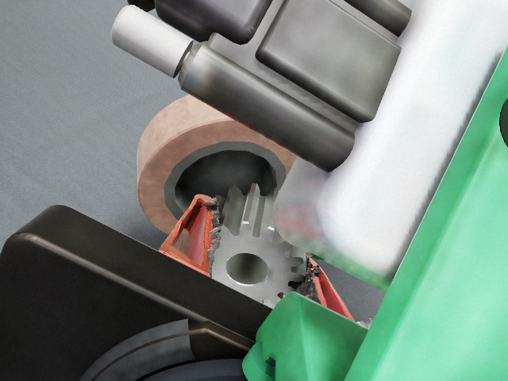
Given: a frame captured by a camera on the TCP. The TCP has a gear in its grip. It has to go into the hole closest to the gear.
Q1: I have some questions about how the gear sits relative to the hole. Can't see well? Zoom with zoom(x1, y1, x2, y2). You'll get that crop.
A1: zoom(120, 50, 380, 310)
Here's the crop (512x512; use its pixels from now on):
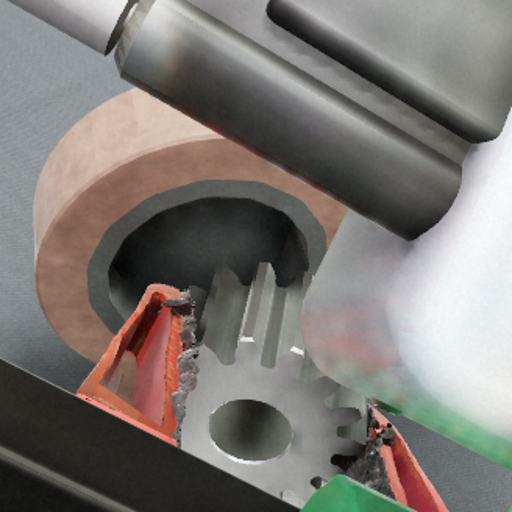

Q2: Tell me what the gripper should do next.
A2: Tilt the gear's tail end 17 degrees right and 16 degrees farther from the camera, pivoting on its leading end. Move the gear 7.5 mm left and 4.2 mm closer to the camera. Then push it straight in.

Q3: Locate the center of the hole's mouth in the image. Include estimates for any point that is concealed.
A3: (210, 276)

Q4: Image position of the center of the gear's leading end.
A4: (265, 348)

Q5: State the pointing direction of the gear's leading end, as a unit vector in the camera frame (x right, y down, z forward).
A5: [0.12, -0.53, 0.84]

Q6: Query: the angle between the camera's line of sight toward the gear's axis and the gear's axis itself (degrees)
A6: 38 degrees

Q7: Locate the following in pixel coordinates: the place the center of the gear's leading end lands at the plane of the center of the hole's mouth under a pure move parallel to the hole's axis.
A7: (246, 280)
